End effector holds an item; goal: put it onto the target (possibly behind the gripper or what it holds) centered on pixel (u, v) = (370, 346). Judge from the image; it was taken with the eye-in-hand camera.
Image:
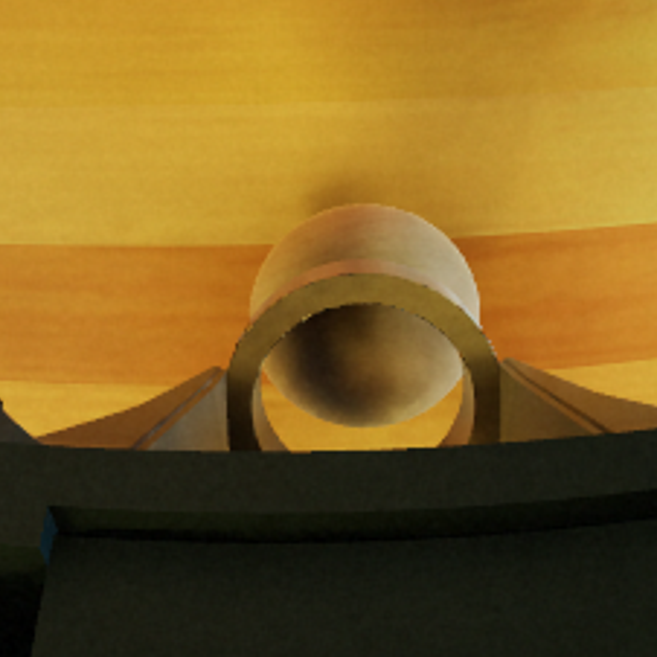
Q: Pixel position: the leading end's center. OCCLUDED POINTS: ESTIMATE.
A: [362, 384]

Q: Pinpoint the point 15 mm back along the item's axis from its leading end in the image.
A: [363, 409]

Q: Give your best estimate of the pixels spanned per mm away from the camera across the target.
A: 5.9

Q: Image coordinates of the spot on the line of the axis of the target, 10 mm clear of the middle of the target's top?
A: [374, 364]

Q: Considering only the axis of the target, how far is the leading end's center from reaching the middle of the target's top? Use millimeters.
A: 3.2 mm

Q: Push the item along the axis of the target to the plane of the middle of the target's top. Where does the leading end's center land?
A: [361, 378]

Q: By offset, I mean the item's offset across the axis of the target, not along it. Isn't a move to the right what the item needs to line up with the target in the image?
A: Yes

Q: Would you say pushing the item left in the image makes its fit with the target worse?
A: Yes

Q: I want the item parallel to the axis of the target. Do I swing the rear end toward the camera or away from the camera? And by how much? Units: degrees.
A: away, 4 degrees

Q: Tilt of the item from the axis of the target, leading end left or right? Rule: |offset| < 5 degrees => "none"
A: none

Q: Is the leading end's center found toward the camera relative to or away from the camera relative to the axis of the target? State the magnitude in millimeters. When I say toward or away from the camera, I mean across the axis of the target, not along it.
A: away, 5.1 mm

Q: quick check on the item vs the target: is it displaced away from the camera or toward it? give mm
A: away from the camera, 5.1 mm

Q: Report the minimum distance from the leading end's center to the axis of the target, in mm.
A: 5.6 mm
